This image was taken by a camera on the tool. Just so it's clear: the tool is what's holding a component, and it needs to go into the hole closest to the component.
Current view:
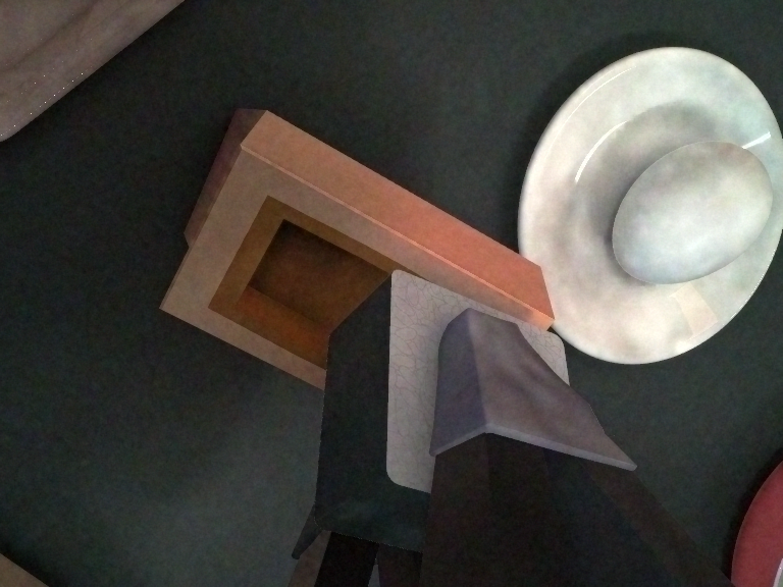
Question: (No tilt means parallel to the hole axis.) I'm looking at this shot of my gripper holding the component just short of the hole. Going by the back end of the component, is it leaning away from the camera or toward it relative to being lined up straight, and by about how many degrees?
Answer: Away from the camera, 24°

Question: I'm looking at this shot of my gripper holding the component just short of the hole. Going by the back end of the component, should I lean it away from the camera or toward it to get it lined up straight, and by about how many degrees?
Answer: Toward the camera, 24°

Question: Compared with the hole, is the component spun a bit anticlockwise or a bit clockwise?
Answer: clockwise

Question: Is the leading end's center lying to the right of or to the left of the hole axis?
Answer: right

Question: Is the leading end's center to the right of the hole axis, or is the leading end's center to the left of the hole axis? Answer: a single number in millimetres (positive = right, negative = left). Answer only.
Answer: 19.2

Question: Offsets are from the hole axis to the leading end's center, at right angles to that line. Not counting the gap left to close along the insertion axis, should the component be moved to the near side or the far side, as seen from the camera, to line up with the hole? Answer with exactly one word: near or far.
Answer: far

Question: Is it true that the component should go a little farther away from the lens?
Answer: Yes

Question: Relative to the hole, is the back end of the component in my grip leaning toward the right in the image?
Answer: Yes

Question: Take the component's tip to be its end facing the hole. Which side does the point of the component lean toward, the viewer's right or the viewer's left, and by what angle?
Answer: The viewer's left, 4°
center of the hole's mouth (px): (345, 311)
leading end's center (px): (446, 332)
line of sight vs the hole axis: 30°
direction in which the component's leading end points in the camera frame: [0.02, -0.80, 0.61]
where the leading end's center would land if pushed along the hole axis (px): (446, 307)
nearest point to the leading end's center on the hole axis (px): (340, 335)
